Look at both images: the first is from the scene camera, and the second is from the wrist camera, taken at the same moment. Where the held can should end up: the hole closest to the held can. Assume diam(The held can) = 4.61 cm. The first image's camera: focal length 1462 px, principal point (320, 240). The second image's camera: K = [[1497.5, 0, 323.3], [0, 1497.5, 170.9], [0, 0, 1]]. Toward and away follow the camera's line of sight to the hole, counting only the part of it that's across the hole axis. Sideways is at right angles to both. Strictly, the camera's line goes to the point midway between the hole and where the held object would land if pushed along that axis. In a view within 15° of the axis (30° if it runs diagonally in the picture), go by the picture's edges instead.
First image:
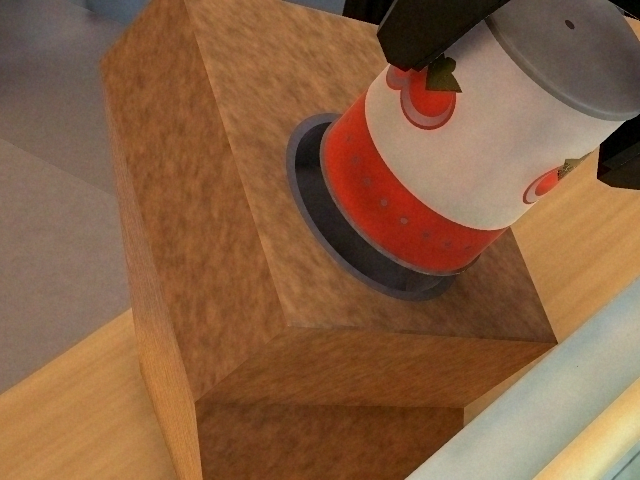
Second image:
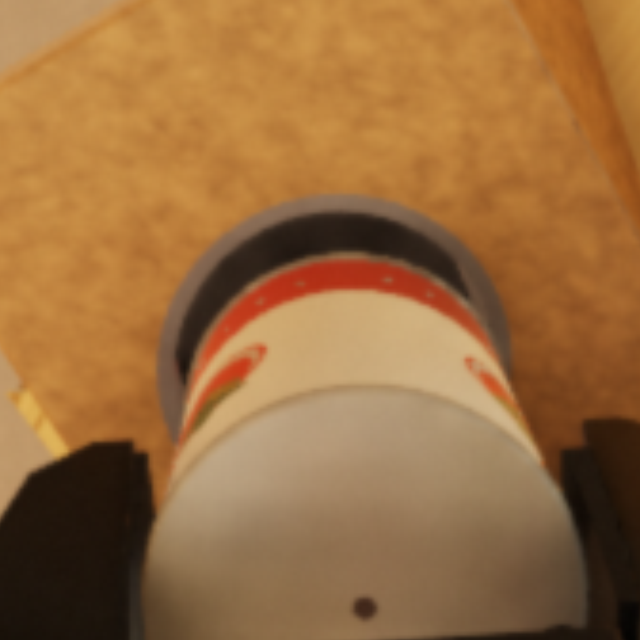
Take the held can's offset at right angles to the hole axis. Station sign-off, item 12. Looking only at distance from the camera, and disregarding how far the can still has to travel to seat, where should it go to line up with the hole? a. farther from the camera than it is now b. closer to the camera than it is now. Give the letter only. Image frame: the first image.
a
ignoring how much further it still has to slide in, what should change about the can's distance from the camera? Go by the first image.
make it farther
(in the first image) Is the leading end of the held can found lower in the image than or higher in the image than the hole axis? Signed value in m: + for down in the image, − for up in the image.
+0.0020
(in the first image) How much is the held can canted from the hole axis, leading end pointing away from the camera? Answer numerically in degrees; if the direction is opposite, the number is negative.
+2
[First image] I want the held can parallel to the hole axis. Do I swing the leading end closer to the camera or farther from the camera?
closer
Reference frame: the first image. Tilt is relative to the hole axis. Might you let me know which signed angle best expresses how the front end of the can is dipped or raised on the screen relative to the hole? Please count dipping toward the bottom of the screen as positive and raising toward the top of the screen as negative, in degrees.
+4°
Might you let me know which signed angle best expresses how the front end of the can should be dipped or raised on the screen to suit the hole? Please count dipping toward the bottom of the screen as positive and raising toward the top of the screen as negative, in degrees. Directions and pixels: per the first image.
-4°
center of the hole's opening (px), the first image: (375, 204)
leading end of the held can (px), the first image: (403, 192)
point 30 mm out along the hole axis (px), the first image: (459, 133)
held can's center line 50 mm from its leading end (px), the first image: (540, 54)
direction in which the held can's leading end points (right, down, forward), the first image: [-0.54, 0.56, 0.63]
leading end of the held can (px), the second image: (348, 411)
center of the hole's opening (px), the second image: (336, 369)
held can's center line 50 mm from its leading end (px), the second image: (361, 567)
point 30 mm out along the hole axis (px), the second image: (359, 441)
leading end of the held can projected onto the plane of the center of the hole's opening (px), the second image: (340, 389)
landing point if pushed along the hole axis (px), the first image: (376, 215)
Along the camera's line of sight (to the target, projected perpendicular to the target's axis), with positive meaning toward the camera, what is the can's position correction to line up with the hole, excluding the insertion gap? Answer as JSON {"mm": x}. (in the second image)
{"mm": 3.2}
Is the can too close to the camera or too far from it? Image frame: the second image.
Too far
